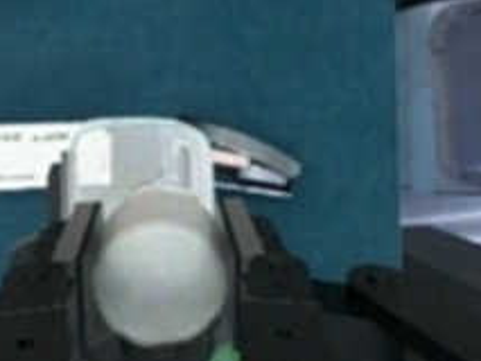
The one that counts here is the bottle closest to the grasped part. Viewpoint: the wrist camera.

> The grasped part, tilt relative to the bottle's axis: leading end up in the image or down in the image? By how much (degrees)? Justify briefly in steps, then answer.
Leading end at (160, 247)
20 mm back along its center line: (159, 286)
If it were straight, that would be at (171, 269)
The difference has a component of 16.3 px down in the image
At about 4.39 px/mm, that's 16.3 / 4.39 = 3.7 mm
Its back end leans asin(3.7 / 20) = 11° that way, so its leading end points up in the image
Answer: 11° up

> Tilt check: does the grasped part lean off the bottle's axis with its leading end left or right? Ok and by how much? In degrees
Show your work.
Leading end at (160, 247)
20 mm back along its center line: (159, 286)
If it were straight, that would be at (171, 269)
The difference has a component of 11.5 px left
At about 4.34 px/mm, that's 11.5 / 4.34 = 2.6 mm
Its back end leans asin(2.6 / 20) = 7° that way, so its leading end points right
Answer: 7° right

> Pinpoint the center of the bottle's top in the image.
(168, 231)

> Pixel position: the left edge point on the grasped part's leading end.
(98, 247)

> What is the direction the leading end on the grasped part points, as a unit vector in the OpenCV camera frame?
[-0.06, -0.16, 0.99]

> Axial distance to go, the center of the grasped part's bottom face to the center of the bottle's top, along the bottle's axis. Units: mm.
Can't tell exactly at this size: roughly 12 to 30 mm. A closer look would settle it.

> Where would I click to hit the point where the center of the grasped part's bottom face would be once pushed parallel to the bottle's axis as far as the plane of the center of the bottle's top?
(152, 231)

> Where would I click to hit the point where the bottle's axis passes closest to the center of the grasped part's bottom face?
(178, 247)
